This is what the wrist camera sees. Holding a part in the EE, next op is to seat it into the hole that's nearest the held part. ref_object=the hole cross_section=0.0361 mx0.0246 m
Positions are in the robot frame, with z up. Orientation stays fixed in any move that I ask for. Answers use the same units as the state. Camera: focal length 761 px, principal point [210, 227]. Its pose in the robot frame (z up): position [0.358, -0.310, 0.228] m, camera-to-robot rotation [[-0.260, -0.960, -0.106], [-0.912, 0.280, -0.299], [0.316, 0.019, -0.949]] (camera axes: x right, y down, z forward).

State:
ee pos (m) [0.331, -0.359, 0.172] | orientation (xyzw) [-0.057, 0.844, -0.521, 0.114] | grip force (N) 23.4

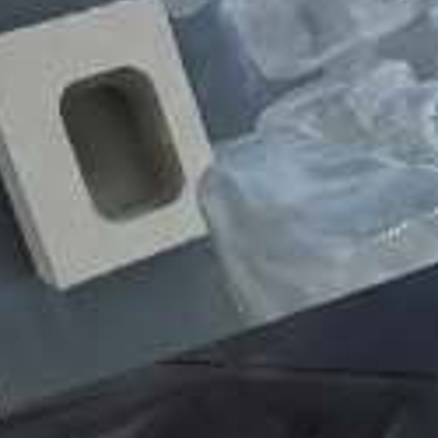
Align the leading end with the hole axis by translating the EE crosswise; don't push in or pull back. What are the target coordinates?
[0.355, -0.350, 0.172]
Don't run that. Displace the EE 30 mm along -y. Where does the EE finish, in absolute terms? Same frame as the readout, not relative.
[0.331, -0.389, 0.172]
